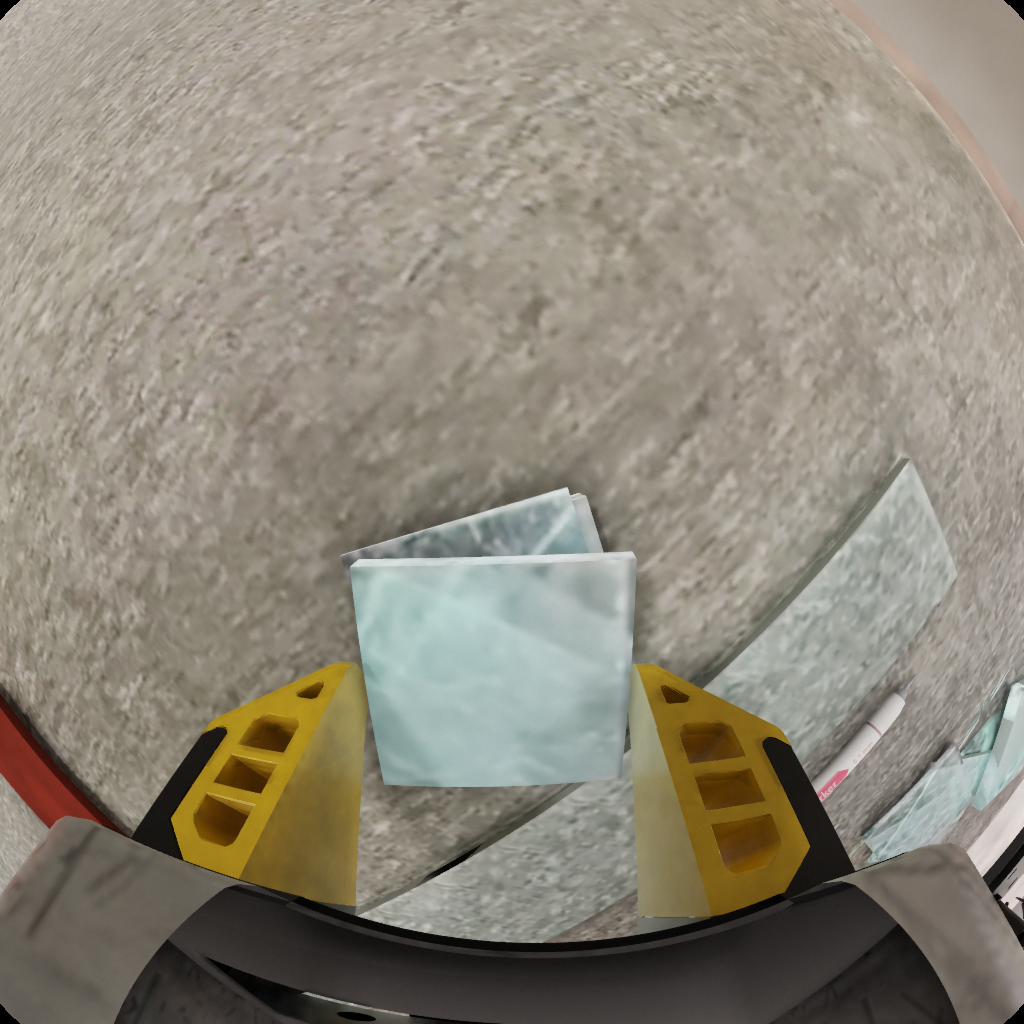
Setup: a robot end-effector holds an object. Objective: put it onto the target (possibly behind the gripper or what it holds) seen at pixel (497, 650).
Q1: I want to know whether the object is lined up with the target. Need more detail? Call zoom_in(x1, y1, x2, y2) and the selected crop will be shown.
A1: zoom_in(160, 350, 720, 910)
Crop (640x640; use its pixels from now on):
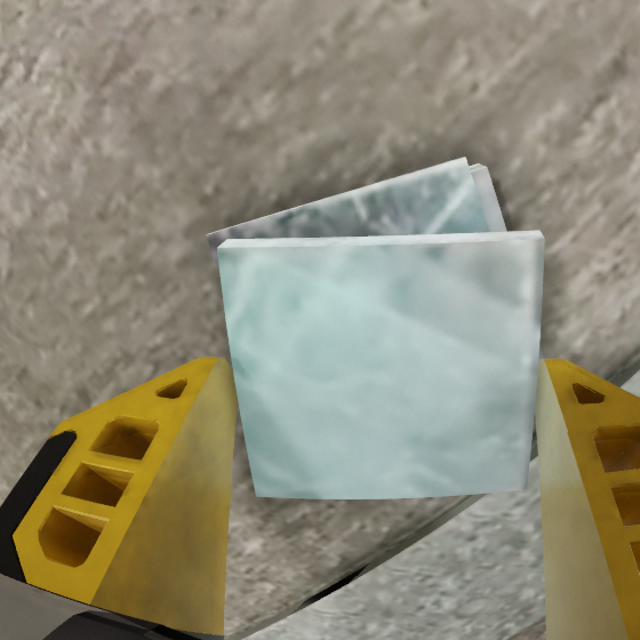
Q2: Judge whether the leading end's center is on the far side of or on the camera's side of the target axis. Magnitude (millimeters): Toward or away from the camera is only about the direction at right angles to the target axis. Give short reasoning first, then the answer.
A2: Leading end at [383, 378], target at [385, 343]
Gap along the axis ≈ 11.7 mm
Pushed straight on, it lands at [382, 357]
Its miss has a component of 14.0 px away from the camera
Scale that way ≈ 3.83 px/mm
Offset = 14.0 / 3.83 = 3.7 mm
Answer: 3.7 mm to the far side
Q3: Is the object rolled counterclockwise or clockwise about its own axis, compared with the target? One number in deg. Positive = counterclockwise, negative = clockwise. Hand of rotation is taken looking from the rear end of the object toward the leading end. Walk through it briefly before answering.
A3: Across its leading end, its midline runs from [241, 373] to [532, 374]
Matched to the target, that would run from [251, 404] to [530, 341]
So it's rolled about 15° clockwise
Answer: -15
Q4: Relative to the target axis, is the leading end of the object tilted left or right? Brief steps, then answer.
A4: Leading end at [383, 378]
10 mm back along its center line: [379, 403]
If it were straight, that would be at [384, 399]
The difference has a component of 5.5 px left
At about 4.93 px/mm, that's 5.5 / 4.93 = 1.1 mm
Its rear end leans asin(1.1 / 10) = 6° that way, so its leading end points right
Answer: Right
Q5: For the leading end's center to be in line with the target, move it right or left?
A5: Right
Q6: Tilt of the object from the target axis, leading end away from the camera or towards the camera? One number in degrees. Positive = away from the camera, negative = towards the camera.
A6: -5
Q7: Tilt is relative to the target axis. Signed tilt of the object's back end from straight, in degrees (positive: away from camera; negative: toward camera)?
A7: +5°
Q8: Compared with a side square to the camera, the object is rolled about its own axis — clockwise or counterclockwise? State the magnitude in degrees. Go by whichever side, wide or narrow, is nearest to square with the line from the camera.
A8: 11° counterclockwise
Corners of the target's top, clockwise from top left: [203, 234], [476, 151], [548, 427], [309, 495]
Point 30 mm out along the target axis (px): [389, 402]
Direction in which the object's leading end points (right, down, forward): [0.05, -0.20, 0.98]
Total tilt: 8°
